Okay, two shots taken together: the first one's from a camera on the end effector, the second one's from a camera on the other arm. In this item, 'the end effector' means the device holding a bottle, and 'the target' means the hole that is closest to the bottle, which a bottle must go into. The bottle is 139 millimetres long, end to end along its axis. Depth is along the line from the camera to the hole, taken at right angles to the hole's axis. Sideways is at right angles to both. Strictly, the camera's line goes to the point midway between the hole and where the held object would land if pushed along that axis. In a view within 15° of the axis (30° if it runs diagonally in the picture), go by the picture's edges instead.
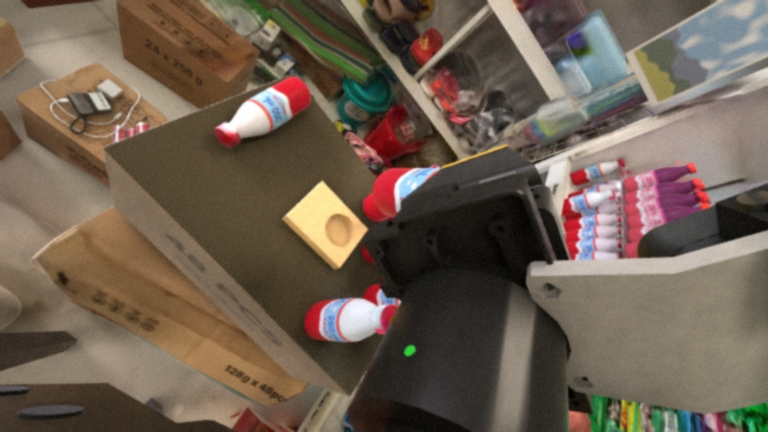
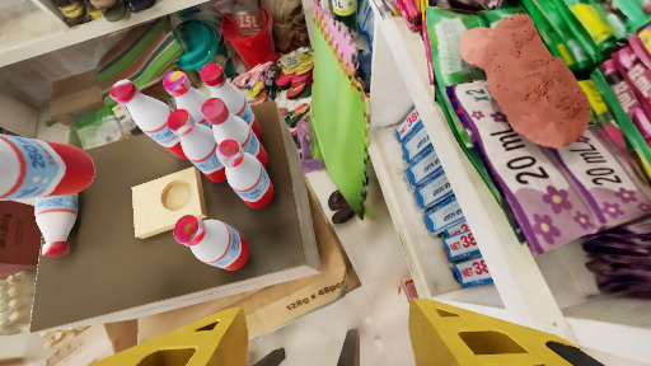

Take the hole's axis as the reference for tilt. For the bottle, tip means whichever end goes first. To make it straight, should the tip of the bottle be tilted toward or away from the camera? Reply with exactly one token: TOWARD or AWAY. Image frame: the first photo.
TOWARD

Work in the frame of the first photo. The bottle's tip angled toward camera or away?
away

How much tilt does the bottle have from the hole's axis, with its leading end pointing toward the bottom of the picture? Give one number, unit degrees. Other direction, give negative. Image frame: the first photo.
-18
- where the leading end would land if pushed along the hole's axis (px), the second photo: (165, 208)
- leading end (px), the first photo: (392, 191)
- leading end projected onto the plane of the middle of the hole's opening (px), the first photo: (325, 228)

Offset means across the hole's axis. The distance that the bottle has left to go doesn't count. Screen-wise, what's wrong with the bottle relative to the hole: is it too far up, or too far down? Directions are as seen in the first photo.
It's too far up on the screen.

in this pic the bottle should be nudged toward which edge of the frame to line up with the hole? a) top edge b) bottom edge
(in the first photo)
b
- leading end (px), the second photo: (69, 169)
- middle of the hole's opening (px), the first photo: (340, 230)
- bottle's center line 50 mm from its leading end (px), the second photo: (25, 168)

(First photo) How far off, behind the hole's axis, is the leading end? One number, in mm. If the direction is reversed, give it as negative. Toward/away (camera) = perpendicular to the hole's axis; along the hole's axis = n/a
-20.5

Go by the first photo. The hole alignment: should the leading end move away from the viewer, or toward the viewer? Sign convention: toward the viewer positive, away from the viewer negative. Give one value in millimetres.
-20.5
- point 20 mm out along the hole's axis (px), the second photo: (167, 190)
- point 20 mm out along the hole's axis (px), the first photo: (348, 226)
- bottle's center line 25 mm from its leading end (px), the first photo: (405, 193)
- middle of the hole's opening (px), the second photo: (176, 194)

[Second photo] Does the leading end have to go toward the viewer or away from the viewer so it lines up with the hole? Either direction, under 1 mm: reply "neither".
toward
